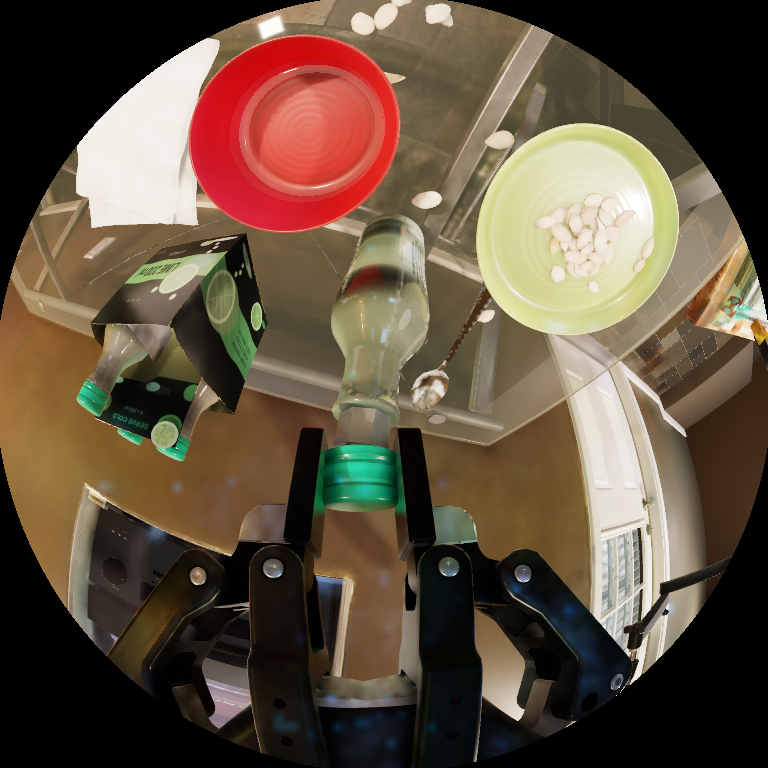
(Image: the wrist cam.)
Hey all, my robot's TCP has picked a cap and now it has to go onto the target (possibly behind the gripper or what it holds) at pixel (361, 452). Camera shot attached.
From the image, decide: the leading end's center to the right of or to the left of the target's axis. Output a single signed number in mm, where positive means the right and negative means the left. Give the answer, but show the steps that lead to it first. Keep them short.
Leading end at (359, 458), target at (361, 452)
Gap along the axis ≈ 3.7 mm
Pushed straight on, it lands at (361, 447)
Its miss has a component of 0.7 px to the left
Scale that way ≈ 2.89 px/mm
Offset = 0.7 / 2.89 = 0.2 mm
=> -0.2
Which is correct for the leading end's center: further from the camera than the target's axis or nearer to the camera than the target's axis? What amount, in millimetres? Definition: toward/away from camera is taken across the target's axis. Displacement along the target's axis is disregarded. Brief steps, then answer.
Leading end at (359, 458), target at (361, 452)
Gap along the axis ≈ 3.7 mm
Pushed straight on, it lands at (361, 447)
Its miss has a component of 5.0 px nearer to the camera
Scale that way ≈ 0.94 px/mm
Offset = 5.0 / 0.94 = 5.3 mm
=> nearer, 5.3 mm
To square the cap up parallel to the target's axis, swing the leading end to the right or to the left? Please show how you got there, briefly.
Leading end at (359, 458)
10 mm back along its center line: (359, 487)
If it were straight, that would be at (355, 486)
The difference has a component of 4.0 px to the right
At about 3.14 px/mm, that's 4.0 / 3.14 = 1.3 mm
Its tail end leans asin(1.3 / 10) = 7° that way, so its leading end points to the left
=> right
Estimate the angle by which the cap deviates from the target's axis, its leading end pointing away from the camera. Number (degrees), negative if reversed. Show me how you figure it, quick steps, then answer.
Leading end at (359, 458)
10 mm back along its center line: (359, 487)
If it were straight, that would be at (355, 486)
The difference has a component of 0.1 px nearer to the camera
At about 0.61 px/mm, that's 0.1 / 0.61 = 0.2 mm
Its tail end leans asin(0.2 / 10) = 1° that way, so its leading end points further from the camera
=> 1
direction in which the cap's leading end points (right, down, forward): [-0.04, -0.82, 0.57]
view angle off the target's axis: 71 degrees
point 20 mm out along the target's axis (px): (353, 507)
